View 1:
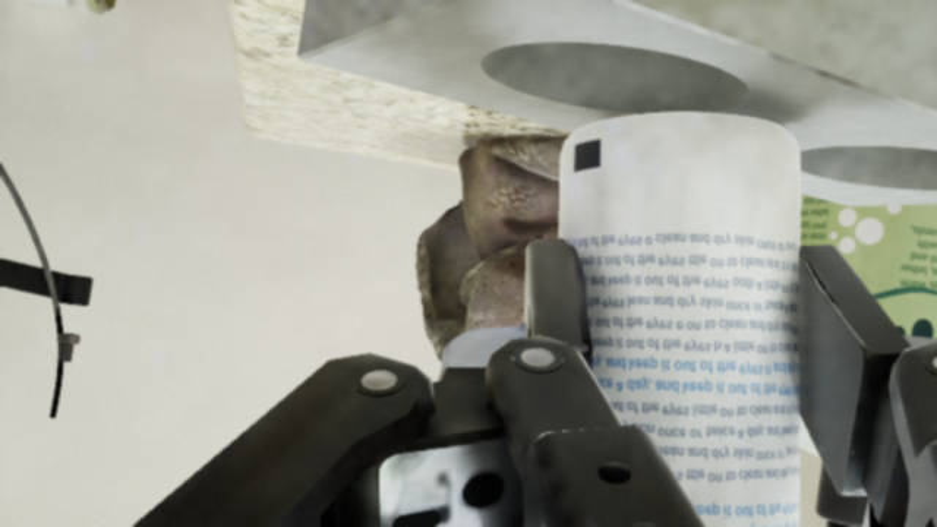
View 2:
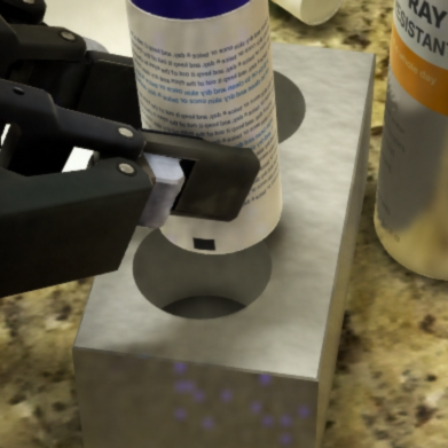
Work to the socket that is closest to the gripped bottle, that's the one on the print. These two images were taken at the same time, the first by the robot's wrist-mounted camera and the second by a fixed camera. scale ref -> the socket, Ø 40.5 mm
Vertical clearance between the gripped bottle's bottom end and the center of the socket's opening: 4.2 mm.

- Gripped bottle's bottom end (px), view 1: [678, 132]
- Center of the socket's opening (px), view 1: [612, 82]
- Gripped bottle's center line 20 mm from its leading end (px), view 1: [676, 256]
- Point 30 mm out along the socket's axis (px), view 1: [586, 277]
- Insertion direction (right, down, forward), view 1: [0.14, -0.99, 0.06]
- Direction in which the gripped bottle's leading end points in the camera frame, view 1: [0.03, -1.00, 0.08]
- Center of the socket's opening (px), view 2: [202, 265]
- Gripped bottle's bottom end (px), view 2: [219, 217]
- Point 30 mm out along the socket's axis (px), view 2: [200, 193]
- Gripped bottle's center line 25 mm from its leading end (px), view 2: [212, 151]
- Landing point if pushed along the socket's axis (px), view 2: [219, 226]
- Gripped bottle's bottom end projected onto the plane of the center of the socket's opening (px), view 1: [681, 107]
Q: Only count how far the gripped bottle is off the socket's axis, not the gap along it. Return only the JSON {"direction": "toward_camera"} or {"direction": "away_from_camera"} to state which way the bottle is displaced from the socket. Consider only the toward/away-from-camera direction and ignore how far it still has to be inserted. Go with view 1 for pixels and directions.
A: {"direction": "away_from_camera"}
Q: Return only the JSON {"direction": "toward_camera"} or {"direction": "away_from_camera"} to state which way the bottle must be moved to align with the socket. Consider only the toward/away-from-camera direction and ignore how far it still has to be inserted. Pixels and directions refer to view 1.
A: {"direction": "toward_camera"}
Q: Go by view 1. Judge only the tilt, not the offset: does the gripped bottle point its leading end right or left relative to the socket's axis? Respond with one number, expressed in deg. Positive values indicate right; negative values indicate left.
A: -7
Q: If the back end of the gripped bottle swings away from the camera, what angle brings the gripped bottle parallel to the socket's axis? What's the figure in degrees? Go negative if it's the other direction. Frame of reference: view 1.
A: 1
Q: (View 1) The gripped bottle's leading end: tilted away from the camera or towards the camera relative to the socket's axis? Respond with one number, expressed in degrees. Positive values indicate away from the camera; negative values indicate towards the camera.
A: 1
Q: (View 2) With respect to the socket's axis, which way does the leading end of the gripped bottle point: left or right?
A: Right
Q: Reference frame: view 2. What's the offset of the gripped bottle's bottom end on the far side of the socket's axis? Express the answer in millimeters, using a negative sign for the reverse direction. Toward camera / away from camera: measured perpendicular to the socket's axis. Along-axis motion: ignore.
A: 15.2
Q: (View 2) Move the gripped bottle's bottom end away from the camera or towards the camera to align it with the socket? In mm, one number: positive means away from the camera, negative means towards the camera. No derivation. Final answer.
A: -15.2
